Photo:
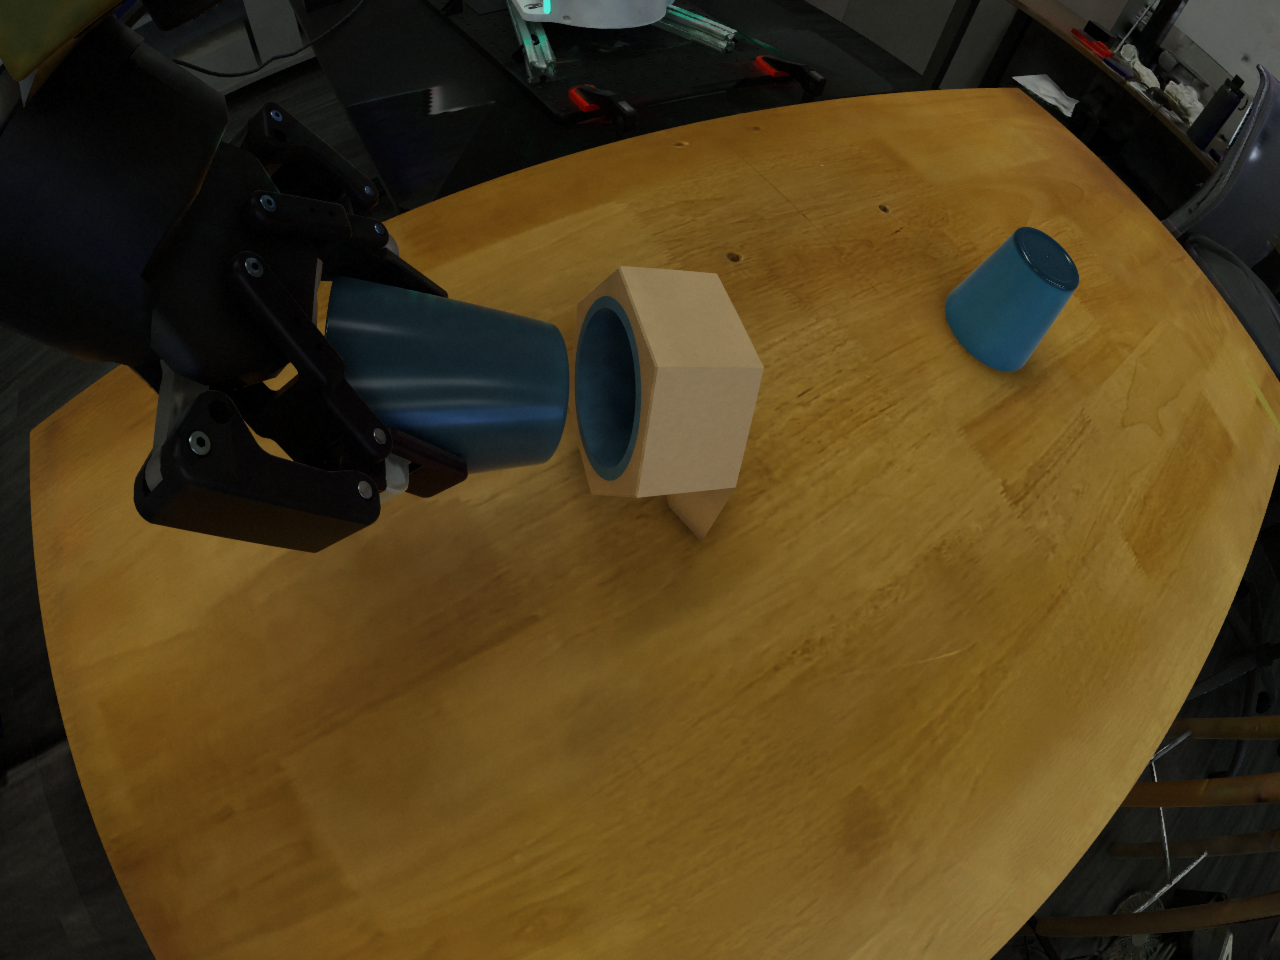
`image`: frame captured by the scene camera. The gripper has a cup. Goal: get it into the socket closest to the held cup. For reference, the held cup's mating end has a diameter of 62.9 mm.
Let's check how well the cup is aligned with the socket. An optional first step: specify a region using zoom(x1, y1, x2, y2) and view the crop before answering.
zoom(300, 210, 720, 630)
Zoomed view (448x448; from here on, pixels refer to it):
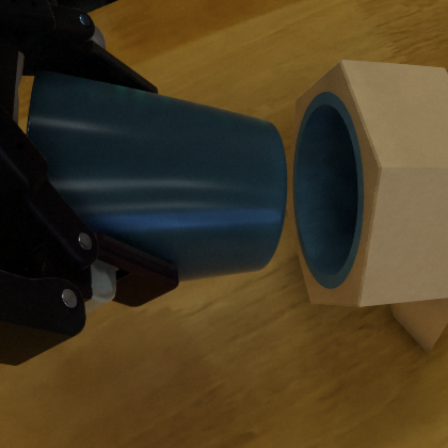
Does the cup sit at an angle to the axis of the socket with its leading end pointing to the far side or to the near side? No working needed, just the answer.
Far side
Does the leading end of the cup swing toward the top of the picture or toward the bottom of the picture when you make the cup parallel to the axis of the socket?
Up
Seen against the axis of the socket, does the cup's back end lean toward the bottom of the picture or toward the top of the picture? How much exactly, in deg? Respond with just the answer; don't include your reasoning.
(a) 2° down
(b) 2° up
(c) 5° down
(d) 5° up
d
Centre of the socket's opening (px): (323, 190)
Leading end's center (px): (262, 195)
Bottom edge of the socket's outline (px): (325, 275)
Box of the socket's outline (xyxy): [296, 104, 357, 276]
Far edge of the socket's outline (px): (296, 191)
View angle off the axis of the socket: 69°
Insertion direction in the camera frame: [0.91, -0.08, 0.40]
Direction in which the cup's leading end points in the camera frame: [0.89, 0.00, 0.46]
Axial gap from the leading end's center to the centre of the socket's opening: 23 mm
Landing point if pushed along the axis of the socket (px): (322, 193)
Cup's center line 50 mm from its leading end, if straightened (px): (124, 202)
